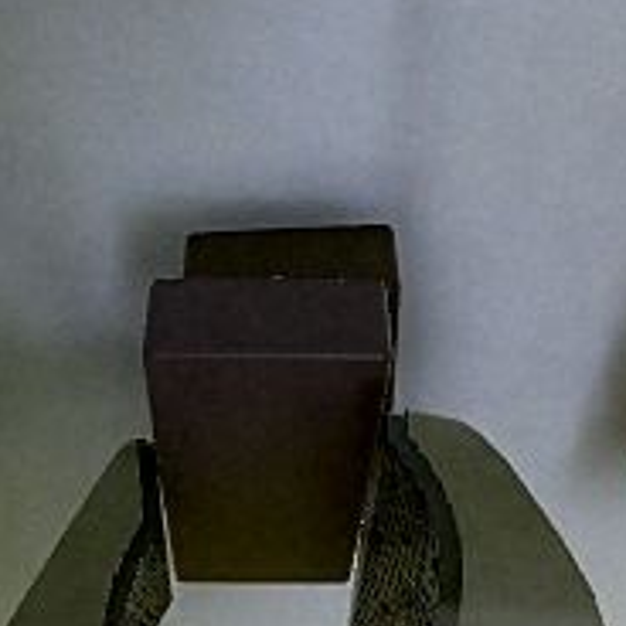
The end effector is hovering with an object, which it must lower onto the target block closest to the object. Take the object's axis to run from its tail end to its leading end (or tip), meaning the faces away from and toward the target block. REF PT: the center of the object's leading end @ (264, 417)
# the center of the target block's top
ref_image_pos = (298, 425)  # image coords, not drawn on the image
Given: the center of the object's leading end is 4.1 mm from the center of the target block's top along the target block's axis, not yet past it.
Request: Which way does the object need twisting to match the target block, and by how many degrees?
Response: Counterclockwise, 4°

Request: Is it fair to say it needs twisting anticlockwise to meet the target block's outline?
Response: Yes

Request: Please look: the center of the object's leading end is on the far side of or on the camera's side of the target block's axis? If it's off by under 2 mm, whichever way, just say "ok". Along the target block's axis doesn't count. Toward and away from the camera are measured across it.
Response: camera's side

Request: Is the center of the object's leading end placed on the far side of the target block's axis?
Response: no

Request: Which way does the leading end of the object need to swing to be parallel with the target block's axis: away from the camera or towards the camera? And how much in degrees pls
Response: away, 1°

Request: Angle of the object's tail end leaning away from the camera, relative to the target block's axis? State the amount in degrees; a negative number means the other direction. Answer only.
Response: +1

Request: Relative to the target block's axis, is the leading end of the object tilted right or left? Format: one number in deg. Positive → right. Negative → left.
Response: 0
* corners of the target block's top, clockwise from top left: (175, 293), (404, 283), (387, 522), (221, 527)
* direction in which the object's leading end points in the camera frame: [0.00, -0.86, 0.51]
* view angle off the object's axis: 54°
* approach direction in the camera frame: [0.00, -0.85, 0.53]
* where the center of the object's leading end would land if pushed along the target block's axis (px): (264, 395)
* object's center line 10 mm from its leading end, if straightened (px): (264, 474)
